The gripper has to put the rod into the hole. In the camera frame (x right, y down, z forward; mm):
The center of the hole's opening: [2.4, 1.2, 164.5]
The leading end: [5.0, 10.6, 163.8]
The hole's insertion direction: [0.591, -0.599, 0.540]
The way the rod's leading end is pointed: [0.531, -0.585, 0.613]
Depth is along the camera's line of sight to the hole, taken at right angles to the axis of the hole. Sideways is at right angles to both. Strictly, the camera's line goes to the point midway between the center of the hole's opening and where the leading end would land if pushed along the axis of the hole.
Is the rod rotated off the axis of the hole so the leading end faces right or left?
left
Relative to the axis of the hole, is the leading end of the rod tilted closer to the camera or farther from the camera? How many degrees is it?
farther, 5 degrees
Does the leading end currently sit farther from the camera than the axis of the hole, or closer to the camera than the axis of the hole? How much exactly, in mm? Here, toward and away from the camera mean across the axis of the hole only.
farther, 2.5 mm
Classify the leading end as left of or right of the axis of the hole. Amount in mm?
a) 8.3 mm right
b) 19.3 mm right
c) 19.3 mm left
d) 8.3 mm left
a
